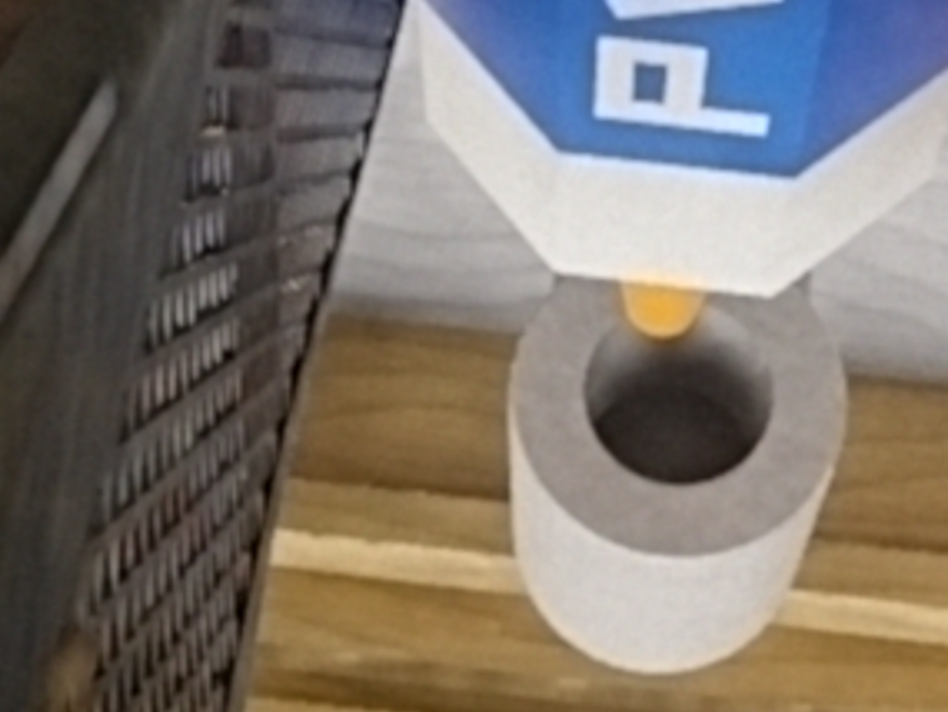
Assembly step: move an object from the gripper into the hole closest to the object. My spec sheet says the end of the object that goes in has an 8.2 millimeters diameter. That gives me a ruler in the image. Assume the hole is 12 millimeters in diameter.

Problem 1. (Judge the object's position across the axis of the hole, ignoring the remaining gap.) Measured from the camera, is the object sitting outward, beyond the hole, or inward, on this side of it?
Outward

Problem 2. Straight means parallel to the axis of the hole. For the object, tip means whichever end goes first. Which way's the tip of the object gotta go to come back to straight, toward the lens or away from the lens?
Away

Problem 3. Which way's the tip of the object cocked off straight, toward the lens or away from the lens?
Toward

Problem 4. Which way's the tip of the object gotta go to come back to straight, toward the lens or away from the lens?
Away

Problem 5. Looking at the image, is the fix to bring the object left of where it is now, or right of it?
The fix is to bring it right.

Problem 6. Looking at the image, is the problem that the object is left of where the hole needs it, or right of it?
It's left of it.
